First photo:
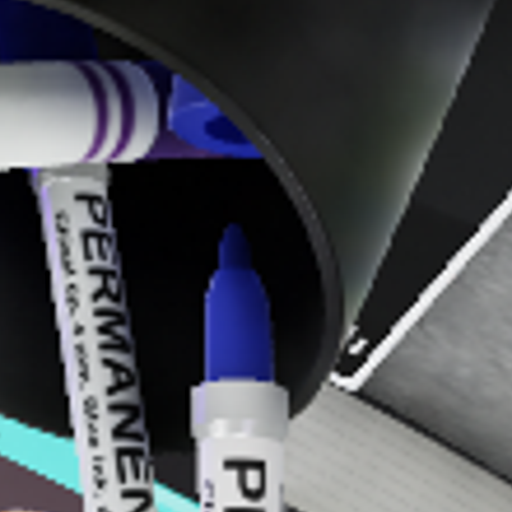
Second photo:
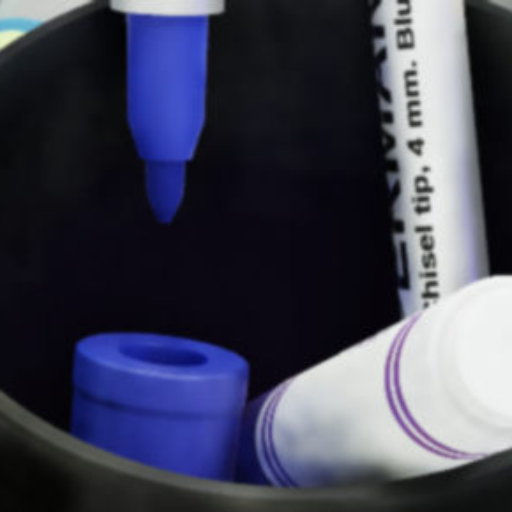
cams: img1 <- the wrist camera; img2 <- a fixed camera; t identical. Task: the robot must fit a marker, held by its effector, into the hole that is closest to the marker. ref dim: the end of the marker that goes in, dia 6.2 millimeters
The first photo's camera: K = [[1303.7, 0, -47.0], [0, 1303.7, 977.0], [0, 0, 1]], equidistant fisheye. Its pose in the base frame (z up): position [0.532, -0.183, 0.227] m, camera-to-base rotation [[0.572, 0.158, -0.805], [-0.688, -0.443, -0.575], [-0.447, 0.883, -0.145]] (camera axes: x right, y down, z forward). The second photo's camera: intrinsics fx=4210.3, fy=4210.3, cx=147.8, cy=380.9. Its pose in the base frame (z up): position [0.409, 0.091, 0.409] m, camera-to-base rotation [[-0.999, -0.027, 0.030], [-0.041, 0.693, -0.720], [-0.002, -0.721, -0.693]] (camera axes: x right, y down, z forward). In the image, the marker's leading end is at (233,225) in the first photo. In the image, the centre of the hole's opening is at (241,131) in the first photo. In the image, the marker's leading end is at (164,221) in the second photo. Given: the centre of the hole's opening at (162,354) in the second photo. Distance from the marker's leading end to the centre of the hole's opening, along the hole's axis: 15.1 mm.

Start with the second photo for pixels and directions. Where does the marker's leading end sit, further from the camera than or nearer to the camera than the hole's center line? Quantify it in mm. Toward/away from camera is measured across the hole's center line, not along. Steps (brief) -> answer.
The second photo: leading end at (164,221), hole at (162,354)
The first photo: leading end at (233,225), hole at (241,131)
Let g be the gap along the axis, d the offset away from the second photo's camera, and s the offset to the right in the second photo
s ≈ -1.5 mm
In the second photo it looks 14.2 mm out along the axis: 0.97 g + 0.23 d = 14.2
In the first photo it looks -0.3 mm across the axis (right is positive): 0.71 d - 0.7 s = -0.3
Solving: g = 15.1 mm, d = -1.9 mm
Answer: 1.9 mm nearer

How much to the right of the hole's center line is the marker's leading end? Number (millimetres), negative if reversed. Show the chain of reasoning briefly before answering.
Leading end at (164,221), hole at (162,354)
Gap along the axis ≈ 15.1 mm
Pushed straight in, it lands at (148,356)
Its miss has a component of 13.6 px to the left
Scale that way ≈ 9.17 px/mm
Offset = 13.6 / 9.17 = 1.5 mm
Answer: -1.5

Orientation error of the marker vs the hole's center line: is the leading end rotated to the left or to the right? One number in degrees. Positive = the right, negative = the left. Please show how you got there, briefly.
Leading end at (164,221)
20 mm back along its center line: (168,37)
If it were straight, that would be at (185,39)
The difference has a component of 17.2 px to the left
At about 9.35 px/mm, that's 17.2 / 9.35 = 1.8 mm
Its tail end leans asin(1.8 / 20) = 5° that way, so its leading end points to the right
Answer: 5

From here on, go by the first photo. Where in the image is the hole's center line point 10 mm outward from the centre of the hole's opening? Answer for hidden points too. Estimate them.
(237,197)

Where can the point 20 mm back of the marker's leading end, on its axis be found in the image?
(238,370)

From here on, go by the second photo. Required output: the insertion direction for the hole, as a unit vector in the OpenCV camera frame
[-0.11, 0.97, 0.24]

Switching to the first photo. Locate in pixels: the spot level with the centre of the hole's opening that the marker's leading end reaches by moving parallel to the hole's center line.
(239,123)
